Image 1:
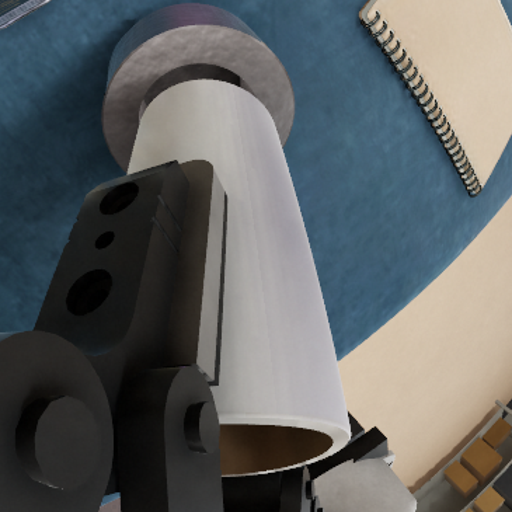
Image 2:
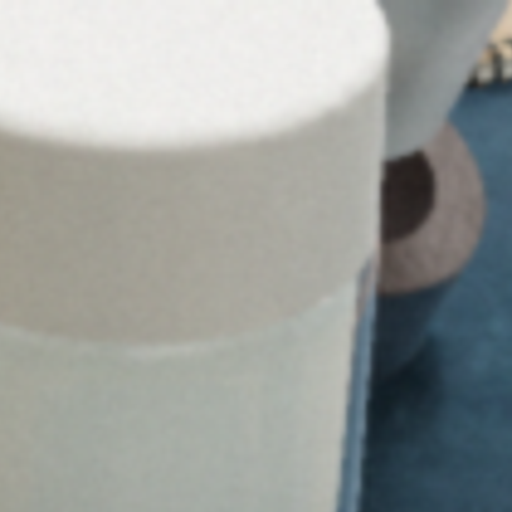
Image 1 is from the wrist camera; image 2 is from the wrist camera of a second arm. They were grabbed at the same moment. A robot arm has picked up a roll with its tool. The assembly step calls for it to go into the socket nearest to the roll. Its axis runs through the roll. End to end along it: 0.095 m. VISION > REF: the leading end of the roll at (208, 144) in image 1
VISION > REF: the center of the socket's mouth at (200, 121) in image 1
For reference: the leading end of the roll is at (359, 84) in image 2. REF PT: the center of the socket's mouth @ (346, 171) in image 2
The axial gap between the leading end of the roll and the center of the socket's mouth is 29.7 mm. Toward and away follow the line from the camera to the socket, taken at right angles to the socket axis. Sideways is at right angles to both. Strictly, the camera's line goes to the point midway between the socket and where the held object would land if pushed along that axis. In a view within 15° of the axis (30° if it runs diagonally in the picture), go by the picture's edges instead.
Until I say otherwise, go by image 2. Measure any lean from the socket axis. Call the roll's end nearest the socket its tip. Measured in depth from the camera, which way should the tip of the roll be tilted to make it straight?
Toward the camera
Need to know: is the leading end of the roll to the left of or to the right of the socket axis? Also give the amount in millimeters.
7 mm left
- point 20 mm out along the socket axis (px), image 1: (208, 147)
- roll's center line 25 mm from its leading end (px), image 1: (209, 192)
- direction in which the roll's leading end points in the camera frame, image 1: [-0.01, -0.66, 0.75]
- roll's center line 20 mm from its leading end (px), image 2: (383, 36)
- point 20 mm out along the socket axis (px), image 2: (372, 121)
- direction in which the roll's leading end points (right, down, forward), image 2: [-0.23, 0.33, 0.92]
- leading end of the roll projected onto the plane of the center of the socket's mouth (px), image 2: (322, 160)
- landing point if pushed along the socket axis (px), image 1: (197, 105)
